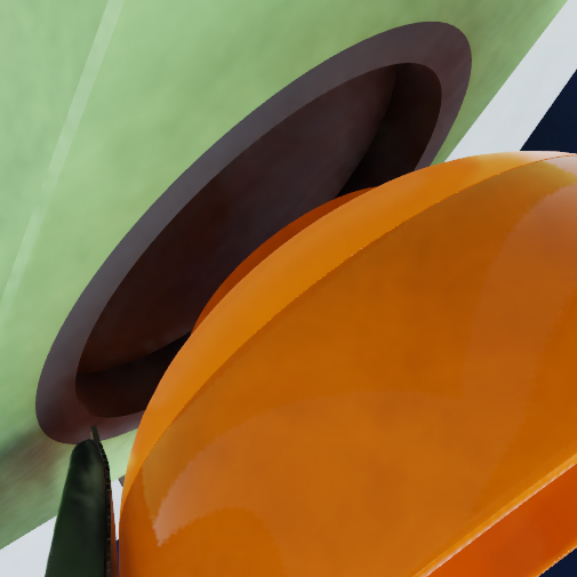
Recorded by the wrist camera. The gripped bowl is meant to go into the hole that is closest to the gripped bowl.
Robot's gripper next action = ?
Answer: Swing the gripped bowl's back end 4.7° right and 12.3° away from the camera, pivoting on its leading end. Shift the gripped bowl 4 mm towards the camera. Then push it straight in.
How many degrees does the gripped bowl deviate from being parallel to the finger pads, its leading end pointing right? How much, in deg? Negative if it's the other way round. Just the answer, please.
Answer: -21.0
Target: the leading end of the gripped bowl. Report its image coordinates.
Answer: (312, 299)
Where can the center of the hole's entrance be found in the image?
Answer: (270, 258)
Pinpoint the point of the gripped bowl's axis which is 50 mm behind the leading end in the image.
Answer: (502, 537)
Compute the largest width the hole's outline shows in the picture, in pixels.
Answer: 485 px
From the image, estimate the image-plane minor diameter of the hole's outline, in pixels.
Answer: 152 px
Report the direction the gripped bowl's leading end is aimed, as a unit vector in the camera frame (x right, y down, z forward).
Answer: [-0.52, -0.70, 0.49]
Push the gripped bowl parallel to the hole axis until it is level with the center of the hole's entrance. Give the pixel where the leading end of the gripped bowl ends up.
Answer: (276, 261)
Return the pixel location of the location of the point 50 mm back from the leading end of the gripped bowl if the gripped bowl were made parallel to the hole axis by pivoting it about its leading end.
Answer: (523, 518)
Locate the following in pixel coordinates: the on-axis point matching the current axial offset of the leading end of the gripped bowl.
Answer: (307, 296)
